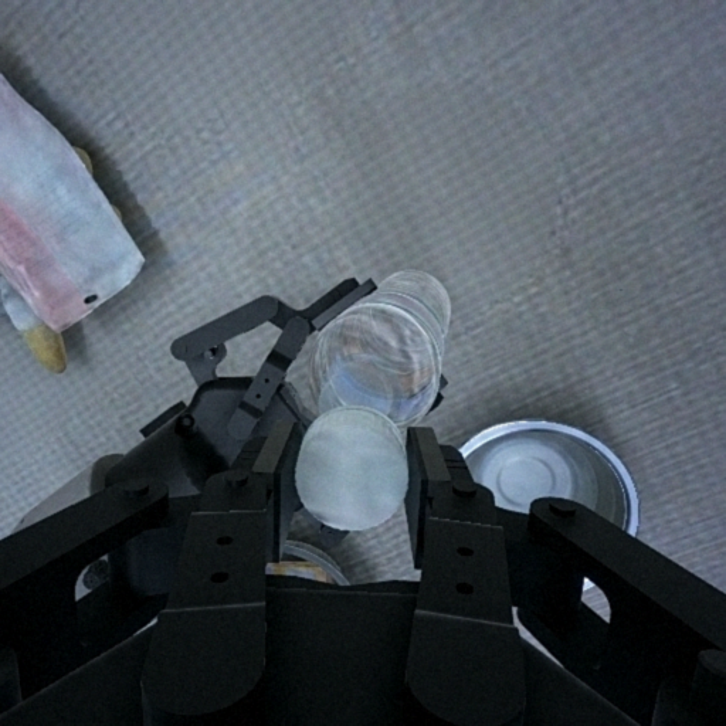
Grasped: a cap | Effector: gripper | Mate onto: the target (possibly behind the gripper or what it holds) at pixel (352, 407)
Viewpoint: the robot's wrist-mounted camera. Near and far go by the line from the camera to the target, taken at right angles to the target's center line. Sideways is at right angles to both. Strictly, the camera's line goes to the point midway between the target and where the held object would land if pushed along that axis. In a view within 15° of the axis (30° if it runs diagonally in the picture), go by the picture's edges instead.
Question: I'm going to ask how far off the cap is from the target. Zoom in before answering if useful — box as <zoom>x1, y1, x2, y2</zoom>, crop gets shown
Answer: <zoom>280, 320, 490, 530</zoom>
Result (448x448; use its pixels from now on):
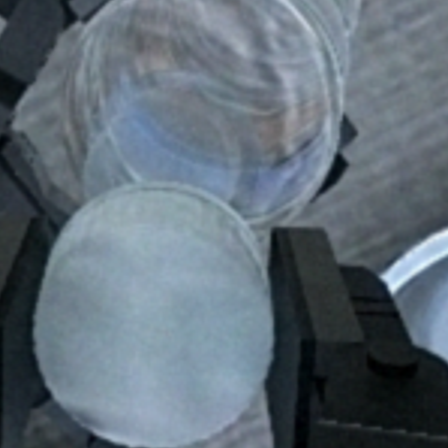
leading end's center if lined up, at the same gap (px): [101, 279]
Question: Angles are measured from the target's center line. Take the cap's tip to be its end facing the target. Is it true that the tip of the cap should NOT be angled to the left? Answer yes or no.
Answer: yes
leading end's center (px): [156, 290]
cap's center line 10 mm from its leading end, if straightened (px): [141, 323]
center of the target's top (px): [155, 186]
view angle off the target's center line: 23 degrees
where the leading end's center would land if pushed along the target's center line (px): [200, 194]
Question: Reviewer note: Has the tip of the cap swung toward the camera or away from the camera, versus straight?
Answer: The tip has swung 7° away from the camera.
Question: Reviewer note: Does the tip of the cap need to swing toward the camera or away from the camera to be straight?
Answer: The tip needs to swing 7° toward the camera.
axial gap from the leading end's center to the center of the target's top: 37.5 mm
